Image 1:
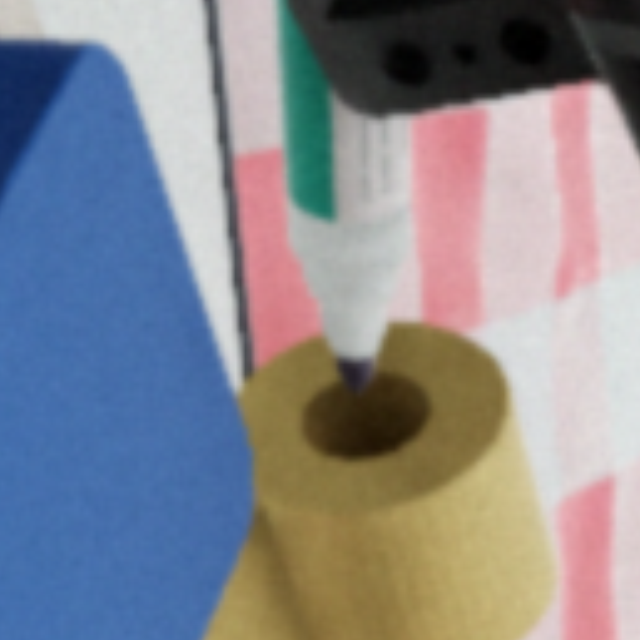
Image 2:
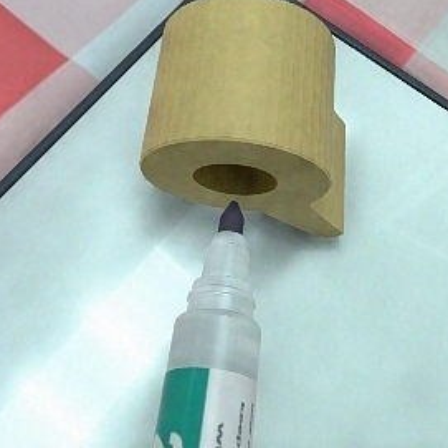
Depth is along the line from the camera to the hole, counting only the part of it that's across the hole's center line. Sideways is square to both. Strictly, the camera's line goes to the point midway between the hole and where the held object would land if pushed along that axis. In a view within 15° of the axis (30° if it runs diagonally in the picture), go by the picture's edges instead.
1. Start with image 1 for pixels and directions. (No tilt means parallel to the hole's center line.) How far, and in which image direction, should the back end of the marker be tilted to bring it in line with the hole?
12° to the left
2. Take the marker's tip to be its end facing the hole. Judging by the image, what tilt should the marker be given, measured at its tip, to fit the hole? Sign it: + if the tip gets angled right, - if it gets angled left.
12°
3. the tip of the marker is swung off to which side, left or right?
left
